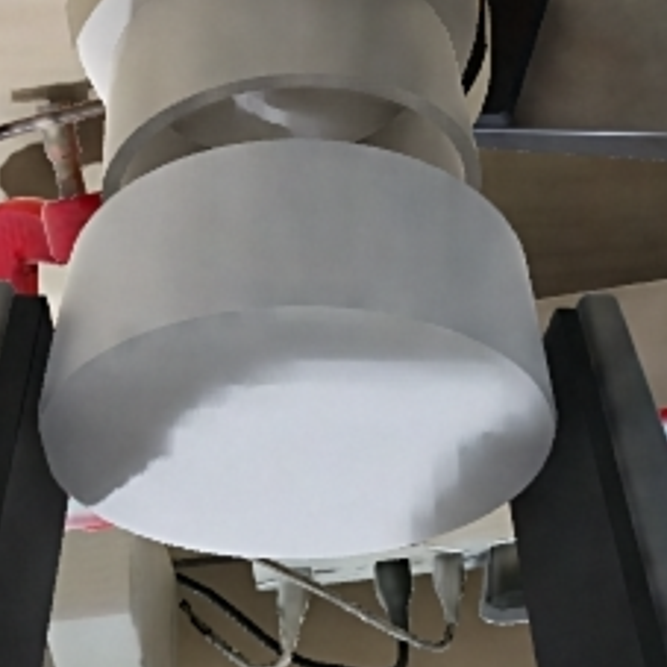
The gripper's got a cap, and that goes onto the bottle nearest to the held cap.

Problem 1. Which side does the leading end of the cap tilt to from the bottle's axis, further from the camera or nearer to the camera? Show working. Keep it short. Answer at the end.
If it were straight, the cap would be seen about 60° from end-on
It's seen about 53° from end-on
Its rear end leans 60 - 53 = 7° nearer to the camera, so its leading end points further from the camera
Answer: Further
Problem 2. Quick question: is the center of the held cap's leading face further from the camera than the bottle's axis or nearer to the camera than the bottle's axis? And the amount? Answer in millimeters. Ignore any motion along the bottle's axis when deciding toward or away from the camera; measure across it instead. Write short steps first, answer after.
Leading end at [301, 305], bottle at [295, 207]
Gap along the axis ≈ 13.9 mm
Pushed straight on, it lands at [291, 209]
Its miss has a component of 2.0 px further from the camera
Scale that way ≈ 4.77 px/mm
Offset = 2.0 / 4.77 = 0.4 mm
Answer: Further, 0.4 mm
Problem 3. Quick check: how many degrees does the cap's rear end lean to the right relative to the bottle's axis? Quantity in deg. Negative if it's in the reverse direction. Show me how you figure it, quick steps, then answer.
Leading end at [301, 305]
10 mm back along its center line: [300, 379]
If it were straight, that would be at [308, 384]
The difference has a component of 7.1 px to the left
At about 9.17 px/mm, that's 7.1 / 9.17 = 0.8 mm
Its rear end leans asin(0.8 / 10) = 5° that way, so its leading end points to the right
Answer: -5
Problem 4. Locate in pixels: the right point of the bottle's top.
[482, 189]
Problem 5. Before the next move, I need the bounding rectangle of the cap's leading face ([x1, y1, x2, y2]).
[66, 139, 527, 420]
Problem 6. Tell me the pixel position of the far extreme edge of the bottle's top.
[304, 302]
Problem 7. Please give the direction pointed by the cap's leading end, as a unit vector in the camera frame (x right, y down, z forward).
[-0.04, -0.75, 0.66]
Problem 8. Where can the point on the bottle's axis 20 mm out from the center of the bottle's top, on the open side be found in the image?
[310, 350]
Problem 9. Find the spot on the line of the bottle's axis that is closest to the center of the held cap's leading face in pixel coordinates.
[305, 303]
